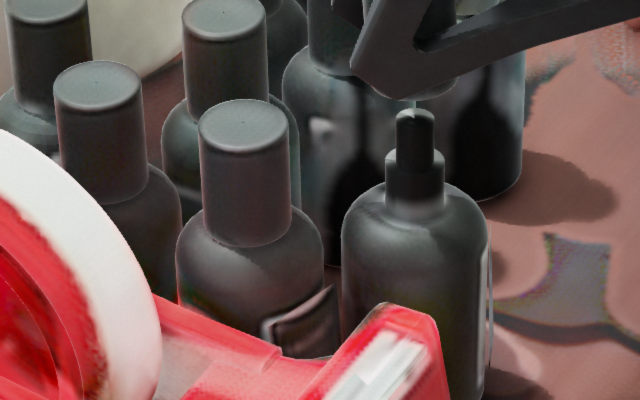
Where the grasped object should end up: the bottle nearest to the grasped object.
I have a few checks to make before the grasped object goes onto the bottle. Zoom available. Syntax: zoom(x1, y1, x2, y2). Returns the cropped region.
zoom(340, 20, 480, 160)
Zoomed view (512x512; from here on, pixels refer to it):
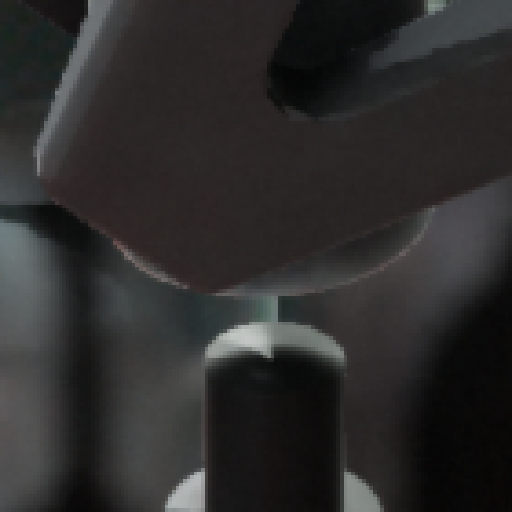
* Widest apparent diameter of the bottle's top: 143 px
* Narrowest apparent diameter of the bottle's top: 79 px

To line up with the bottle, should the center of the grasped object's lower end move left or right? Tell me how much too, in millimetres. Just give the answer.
0.2 mm right

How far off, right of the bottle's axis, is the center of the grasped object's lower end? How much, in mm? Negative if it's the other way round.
-0.2
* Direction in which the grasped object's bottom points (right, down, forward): [0.08, 0.81, 0.58]
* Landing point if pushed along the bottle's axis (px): (270,364)
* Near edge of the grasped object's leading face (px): (270,302)
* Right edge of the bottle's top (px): (346,361)
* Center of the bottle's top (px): (274,361)
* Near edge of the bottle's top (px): (274,401)
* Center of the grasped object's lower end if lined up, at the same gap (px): (274,207)

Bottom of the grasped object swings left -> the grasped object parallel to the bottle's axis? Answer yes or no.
Yes

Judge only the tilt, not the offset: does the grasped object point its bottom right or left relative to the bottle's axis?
Right
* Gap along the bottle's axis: 11.6 mm
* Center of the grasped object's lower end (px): (270,210)
